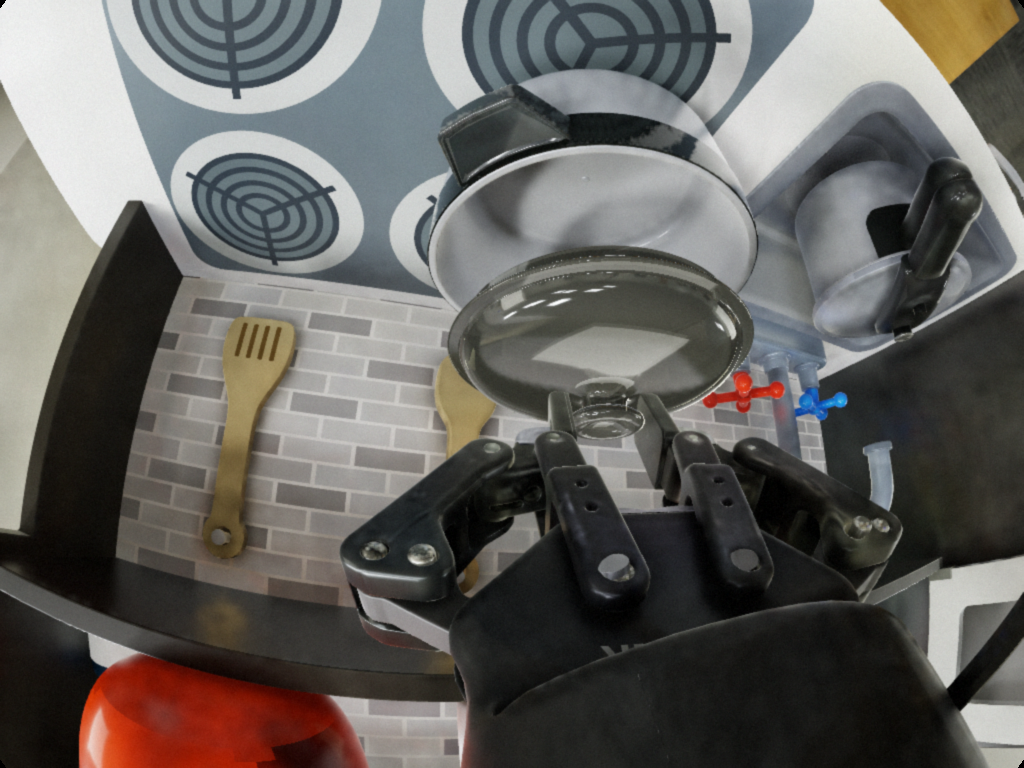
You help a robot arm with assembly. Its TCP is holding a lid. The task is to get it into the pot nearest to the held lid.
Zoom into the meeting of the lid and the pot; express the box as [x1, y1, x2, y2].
[300, 50, 840, 590]
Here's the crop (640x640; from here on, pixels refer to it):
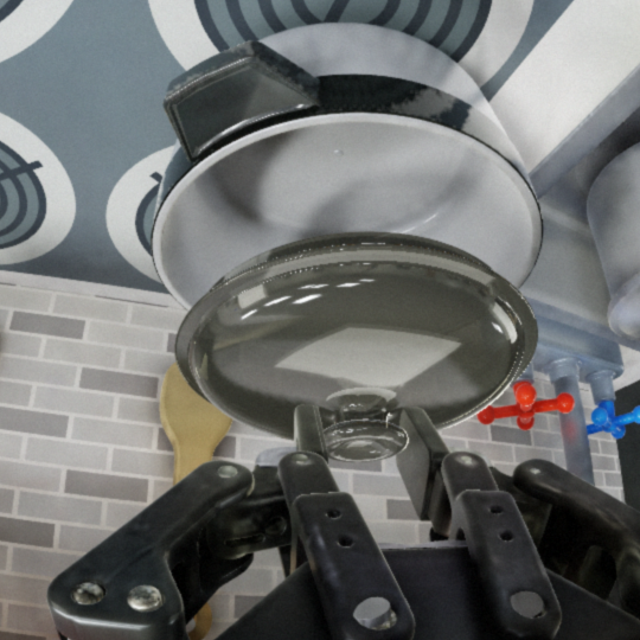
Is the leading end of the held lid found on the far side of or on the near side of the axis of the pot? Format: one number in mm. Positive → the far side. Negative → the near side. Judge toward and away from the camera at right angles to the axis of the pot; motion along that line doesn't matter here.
25
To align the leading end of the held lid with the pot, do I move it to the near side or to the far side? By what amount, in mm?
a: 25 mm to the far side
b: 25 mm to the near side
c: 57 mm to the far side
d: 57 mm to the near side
b
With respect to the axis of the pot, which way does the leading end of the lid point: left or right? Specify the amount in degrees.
left, 1°
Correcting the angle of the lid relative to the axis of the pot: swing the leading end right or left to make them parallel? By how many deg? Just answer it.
right, 1°
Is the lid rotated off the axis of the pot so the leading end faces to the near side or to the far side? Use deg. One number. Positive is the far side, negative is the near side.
4
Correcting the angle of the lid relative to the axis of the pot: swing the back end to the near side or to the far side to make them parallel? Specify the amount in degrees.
far side, 4°
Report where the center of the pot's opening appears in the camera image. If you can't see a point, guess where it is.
(349, 269)
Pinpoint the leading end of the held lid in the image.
(356, 342)
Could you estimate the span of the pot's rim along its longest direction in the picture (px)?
371 px
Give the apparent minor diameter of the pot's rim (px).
225 px
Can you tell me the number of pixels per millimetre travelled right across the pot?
3.2
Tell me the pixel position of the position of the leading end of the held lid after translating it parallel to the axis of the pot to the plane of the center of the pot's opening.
(354, 309)
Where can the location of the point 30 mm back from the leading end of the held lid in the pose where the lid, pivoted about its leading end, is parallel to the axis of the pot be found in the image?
(360, 425)
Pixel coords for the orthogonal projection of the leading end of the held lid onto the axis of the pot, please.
(352, 305)
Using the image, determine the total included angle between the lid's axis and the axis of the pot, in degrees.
4°
